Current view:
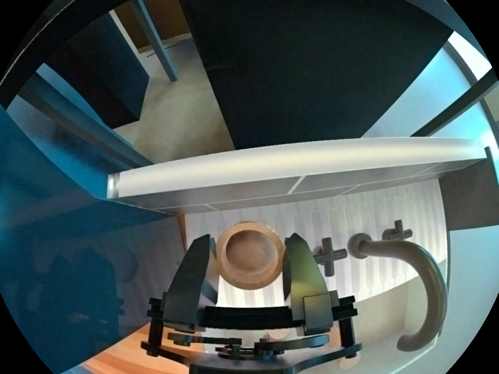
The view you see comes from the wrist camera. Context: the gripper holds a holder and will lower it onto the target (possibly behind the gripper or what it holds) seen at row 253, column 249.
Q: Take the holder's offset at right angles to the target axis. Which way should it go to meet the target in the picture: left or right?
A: Left
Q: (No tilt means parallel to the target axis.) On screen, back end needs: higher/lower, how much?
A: Higher, 6°
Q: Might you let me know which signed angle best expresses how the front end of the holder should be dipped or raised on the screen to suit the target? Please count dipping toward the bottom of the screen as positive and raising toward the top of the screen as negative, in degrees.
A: +6°
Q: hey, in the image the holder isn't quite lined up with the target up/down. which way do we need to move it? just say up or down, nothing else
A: down
